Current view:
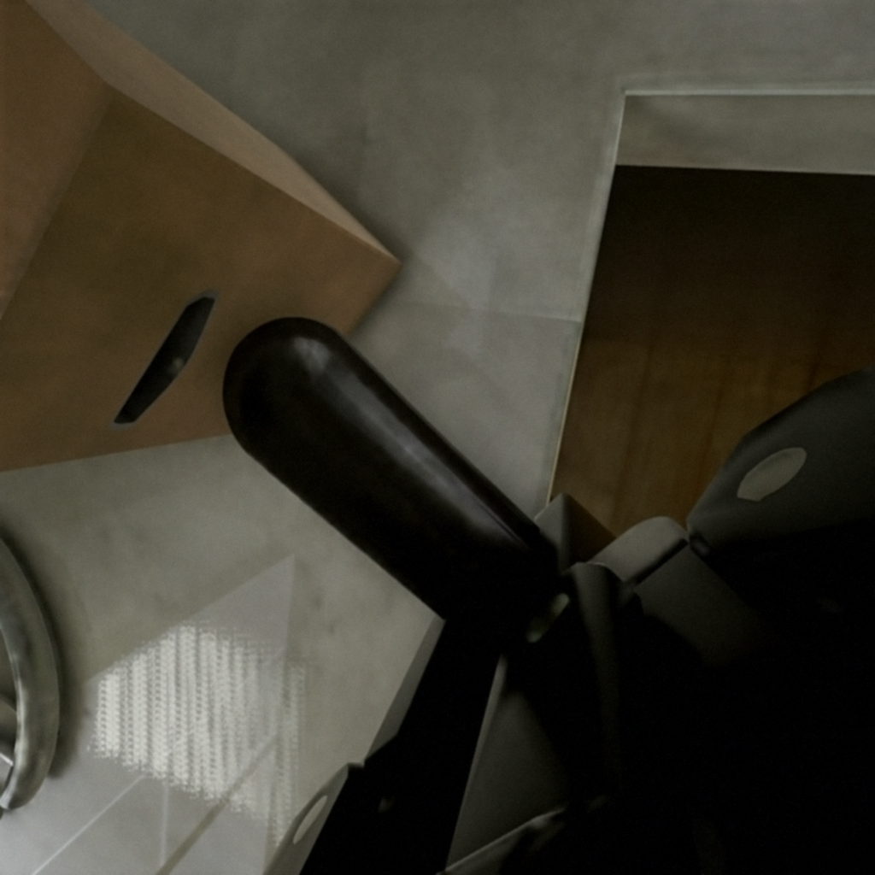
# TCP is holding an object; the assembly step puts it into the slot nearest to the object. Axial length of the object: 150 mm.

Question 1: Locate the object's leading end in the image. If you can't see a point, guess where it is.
[238, 349]
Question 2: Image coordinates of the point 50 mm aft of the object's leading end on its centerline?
[483, 554]
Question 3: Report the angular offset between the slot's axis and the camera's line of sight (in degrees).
57°
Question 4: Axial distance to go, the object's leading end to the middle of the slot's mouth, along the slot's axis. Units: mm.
6 mm
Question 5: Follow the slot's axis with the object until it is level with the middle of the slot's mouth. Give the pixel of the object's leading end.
[215, 324]
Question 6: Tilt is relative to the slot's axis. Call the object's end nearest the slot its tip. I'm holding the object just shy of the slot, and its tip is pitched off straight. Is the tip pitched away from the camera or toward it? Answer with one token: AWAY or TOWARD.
TOWARD
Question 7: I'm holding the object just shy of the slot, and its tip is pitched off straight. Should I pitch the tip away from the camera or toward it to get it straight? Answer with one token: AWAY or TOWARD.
AWAY
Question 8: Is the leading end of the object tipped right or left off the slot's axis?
left
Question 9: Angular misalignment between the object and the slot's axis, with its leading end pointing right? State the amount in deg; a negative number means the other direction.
-7
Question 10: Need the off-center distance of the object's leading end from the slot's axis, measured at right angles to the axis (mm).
9 mm
